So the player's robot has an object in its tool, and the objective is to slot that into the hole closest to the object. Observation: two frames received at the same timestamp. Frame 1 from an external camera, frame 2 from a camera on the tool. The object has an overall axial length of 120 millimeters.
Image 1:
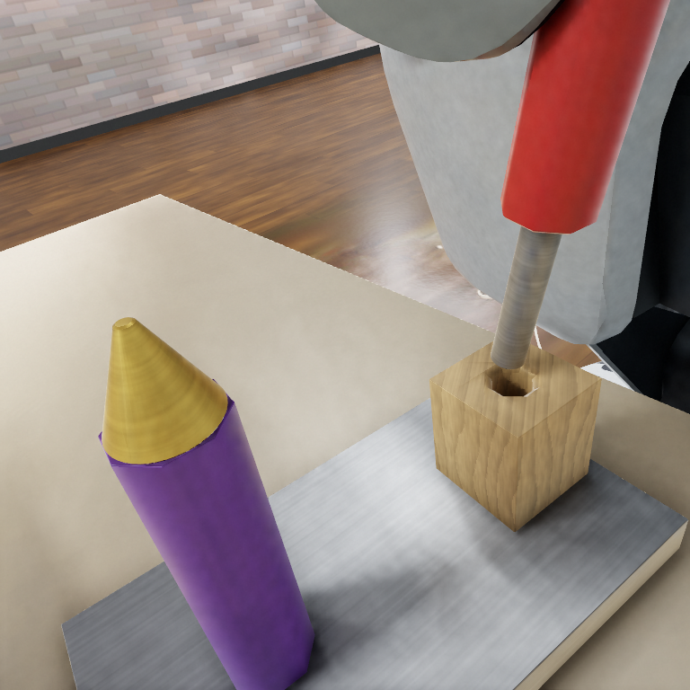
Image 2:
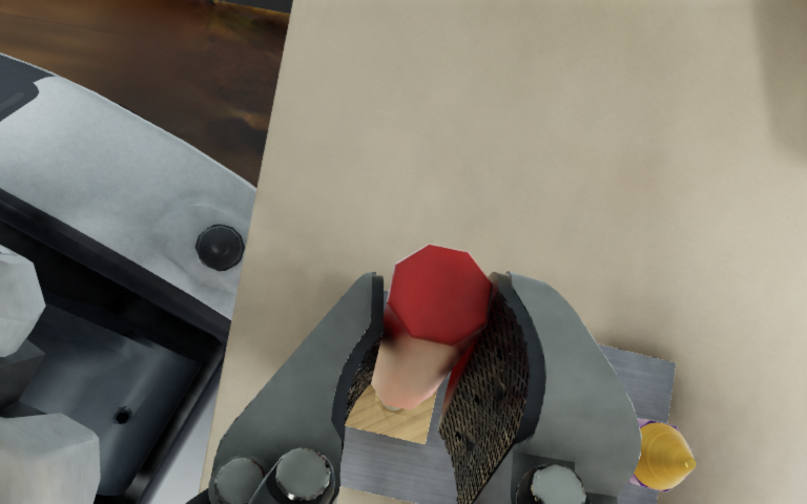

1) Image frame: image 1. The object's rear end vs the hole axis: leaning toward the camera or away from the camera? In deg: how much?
3.6° toward
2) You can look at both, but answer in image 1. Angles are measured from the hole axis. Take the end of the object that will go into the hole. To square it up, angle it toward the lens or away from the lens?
Toward the lens
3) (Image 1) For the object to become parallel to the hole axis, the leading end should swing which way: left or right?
Right
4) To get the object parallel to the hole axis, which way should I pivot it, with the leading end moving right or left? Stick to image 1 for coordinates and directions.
Right
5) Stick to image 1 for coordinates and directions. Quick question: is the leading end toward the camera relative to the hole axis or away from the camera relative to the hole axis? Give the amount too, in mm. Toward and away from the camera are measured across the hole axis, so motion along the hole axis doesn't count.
1 mm away
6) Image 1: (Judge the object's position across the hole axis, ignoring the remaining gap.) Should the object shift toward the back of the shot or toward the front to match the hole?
Toward the front
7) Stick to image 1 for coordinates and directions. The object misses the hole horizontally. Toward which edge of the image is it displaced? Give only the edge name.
left
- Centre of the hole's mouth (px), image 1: (512, 378)
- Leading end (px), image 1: (507, 359)
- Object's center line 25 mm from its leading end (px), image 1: (529, 276)
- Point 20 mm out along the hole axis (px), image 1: (514, 311)
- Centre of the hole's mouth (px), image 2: (393, 392)
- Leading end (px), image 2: (393, 398)
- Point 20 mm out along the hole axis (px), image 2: (399, 393)
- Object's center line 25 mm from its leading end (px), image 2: (399, 385)
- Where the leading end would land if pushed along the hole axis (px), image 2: (392, 397)
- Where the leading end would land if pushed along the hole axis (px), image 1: (506, 374)
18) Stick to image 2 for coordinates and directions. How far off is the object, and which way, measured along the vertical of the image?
2 mm toward the bottom
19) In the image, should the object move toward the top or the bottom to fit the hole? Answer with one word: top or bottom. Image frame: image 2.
top
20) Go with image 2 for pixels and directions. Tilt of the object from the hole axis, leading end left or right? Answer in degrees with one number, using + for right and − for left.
1.4
